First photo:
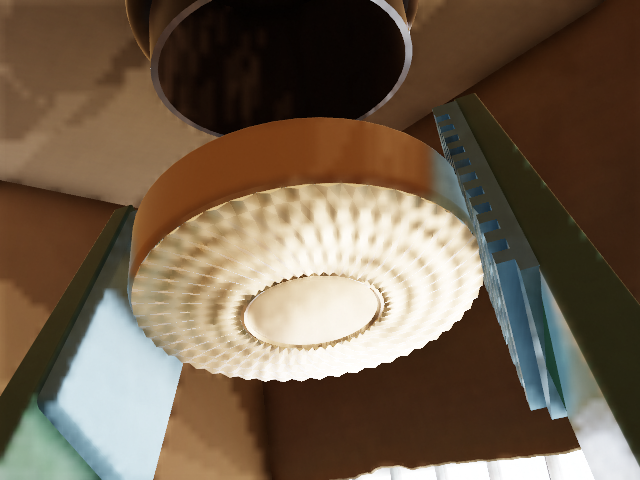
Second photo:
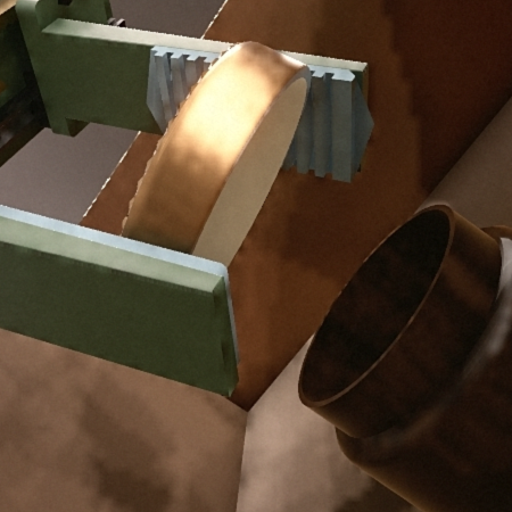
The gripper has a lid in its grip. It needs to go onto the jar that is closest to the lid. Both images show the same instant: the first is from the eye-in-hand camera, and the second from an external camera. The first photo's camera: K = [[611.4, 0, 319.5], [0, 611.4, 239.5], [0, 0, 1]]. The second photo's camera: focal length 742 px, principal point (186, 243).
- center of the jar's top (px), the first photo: (284, 75)
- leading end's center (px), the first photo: (304, 243)
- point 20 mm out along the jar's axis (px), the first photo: (296, 173)
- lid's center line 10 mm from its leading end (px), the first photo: (310, 293)
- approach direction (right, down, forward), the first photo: [-0.12, -0.92, 0.37]
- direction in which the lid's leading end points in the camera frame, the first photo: [-0.11, -0.79, 0.61]
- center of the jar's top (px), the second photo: (370, 303)
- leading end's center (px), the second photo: (242, 204)
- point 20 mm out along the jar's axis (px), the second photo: (285, 244)
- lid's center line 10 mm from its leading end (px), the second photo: (196, 180)
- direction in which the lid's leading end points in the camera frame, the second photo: [0.87, 0.46, -0.19]
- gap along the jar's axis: 31.4 mm
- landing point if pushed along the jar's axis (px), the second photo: (379, 299)
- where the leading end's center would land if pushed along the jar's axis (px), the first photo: (285, 86)
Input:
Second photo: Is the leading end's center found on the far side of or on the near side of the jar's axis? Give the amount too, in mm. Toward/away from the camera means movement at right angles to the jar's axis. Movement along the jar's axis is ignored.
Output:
3.0 mm to the near side
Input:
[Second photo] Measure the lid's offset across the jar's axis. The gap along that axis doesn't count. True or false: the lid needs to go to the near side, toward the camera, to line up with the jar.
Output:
False
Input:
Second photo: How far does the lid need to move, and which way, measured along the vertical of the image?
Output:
1.5 mm toward the bottom
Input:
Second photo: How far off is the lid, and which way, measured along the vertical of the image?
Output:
1.5 mm toward the top
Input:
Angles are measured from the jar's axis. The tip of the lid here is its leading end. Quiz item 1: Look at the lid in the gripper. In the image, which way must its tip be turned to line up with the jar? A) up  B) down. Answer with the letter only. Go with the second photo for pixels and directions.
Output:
B
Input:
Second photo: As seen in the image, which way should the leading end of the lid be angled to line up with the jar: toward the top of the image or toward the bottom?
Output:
bottom
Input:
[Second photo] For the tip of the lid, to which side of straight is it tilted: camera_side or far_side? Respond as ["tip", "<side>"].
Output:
["tip", "camera_side"]
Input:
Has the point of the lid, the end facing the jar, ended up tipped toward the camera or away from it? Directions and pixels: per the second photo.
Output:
Toward the camera
